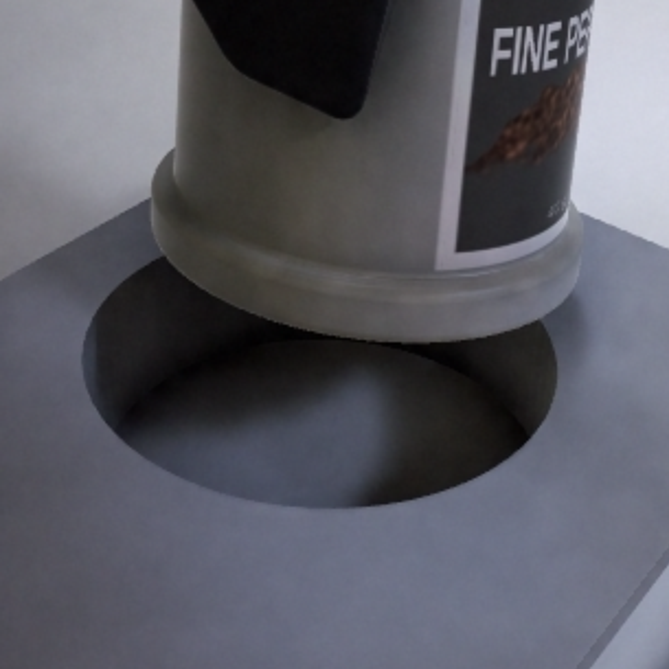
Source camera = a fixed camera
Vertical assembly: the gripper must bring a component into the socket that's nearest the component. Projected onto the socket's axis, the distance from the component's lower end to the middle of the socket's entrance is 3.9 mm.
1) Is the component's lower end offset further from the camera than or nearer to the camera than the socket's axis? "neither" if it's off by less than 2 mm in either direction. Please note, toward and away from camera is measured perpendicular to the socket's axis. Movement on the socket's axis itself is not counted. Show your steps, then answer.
Bottom at (371, 243), socket at (328, 349)
Gap along the axis ≈ 3.9 mm
Pushed straight in, it lands at (370, 272)
Its miss has a component of 78.6 px further from the camera
Scale that way ≈ 5.46 px/mm
Offset = 78.6 / 5.46 = 14.4 mm
Answer: Further
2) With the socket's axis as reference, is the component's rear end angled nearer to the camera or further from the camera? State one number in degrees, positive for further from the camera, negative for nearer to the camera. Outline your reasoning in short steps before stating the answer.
Bottom at (371, 243)
20 mm back along its center line: (387, 72)
If it were straight, that would be at (375, 82)
The difference has a component of 12.3 px further from the camera
At about 4.55 px/mm, that's 12.3 / 4.55 = 2.7 mm
Its rear end leans asin(2.7 / 20) = 8° that way, so its bottom points nearer to the camera
Answer: 8
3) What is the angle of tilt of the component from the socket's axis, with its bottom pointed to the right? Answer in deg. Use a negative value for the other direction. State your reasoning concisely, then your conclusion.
Bottom at (371, 243)
20 mm back along its center line: (387, 72)
If it were straight, that would be at (375, 82)
The difference has a component of 12.0 px to the right
At about 9.87 px/mm, that's 12.0 / 9.87 = 1.2 mm
Its rear end leans asin(1.2 / 20) = 3° that way, so its bottom points to the left
Answer: -3
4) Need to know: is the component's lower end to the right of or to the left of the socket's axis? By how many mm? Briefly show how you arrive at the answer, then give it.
Bottom at (371, 243), socket at (328, 349)
Gap along the axis ≈ 3.9 mm
Pushed straight in, it lands at (370, 272)
Its miss has a component of 41.2 px to the right
Scale that way ≈ 9.41 px/mm
Offset = 41.2 / 9.41 = 4.4 mm
Answer: Right, 4.4 mm
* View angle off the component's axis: 64 deg
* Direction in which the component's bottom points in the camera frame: [-0.20, 0.85, 0.49]
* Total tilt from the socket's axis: 9 deg
